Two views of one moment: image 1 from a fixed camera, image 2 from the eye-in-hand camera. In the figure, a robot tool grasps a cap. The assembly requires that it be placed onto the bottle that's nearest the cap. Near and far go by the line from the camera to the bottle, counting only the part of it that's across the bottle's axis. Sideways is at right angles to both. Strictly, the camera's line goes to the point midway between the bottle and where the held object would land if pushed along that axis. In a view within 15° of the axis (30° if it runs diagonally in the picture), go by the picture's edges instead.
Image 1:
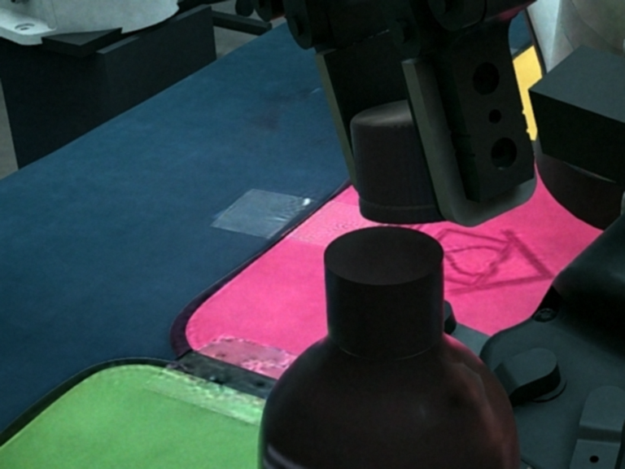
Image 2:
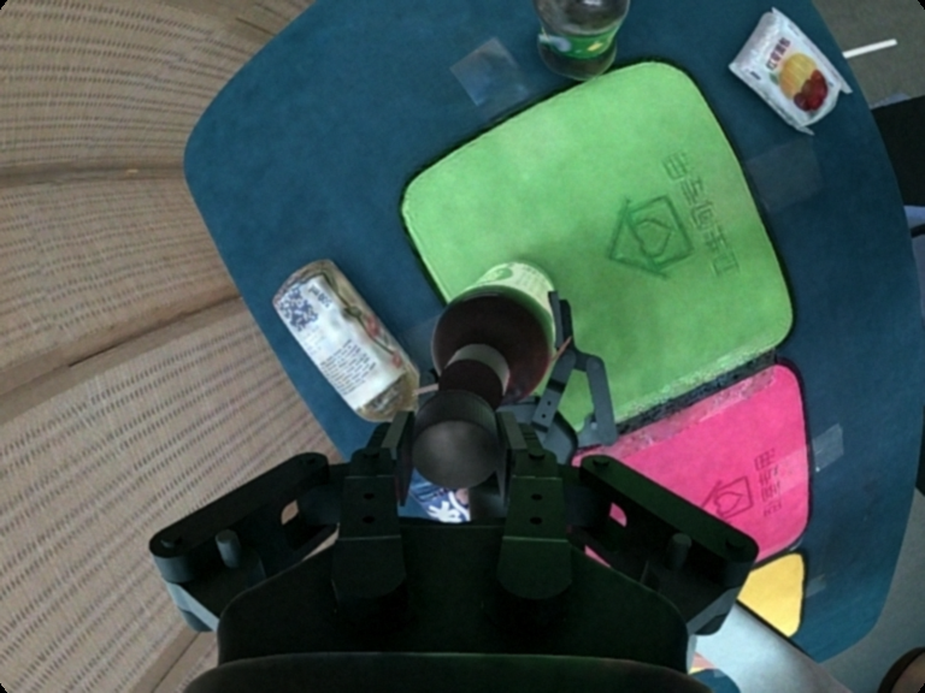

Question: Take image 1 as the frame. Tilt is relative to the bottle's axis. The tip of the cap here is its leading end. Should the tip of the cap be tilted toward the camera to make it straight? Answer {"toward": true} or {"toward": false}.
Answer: {"toward": false}
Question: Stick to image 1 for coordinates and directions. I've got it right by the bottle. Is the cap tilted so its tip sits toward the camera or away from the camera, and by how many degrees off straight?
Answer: Tip toward the camera, 13°
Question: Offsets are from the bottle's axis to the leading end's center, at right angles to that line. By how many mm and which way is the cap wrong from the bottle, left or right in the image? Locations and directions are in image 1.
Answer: 11 mm right
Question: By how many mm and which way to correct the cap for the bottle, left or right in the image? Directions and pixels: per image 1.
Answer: 11 mm left
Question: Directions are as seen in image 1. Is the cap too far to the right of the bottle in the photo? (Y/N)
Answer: Y
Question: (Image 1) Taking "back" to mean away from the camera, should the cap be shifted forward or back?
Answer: forward
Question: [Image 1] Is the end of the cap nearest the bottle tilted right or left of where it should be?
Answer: right
